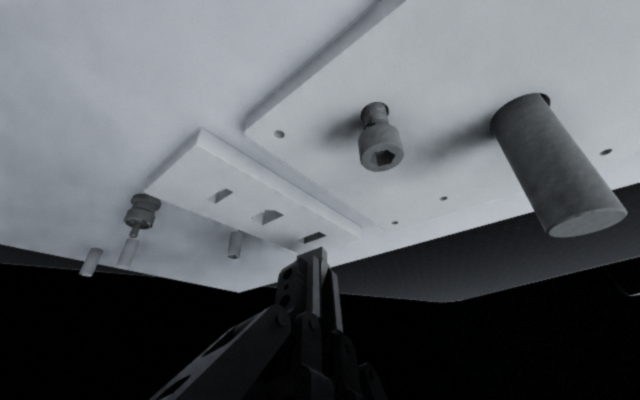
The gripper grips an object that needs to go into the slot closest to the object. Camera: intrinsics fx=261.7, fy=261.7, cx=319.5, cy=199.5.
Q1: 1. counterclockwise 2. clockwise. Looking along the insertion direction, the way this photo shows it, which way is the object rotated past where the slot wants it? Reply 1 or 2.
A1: 2
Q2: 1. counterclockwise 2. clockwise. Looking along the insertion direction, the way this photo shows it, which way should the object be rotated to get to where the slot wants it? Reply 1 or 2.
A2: 1
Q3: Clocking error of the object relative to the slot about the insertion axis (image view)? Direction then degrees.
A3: CW 10.4 deg
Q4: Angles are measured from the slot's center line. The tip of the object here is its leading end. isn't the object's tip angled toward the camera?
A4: no
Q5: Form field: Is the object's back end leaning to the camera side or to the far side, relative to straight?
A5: The back end leans 21.1° to the camera side.
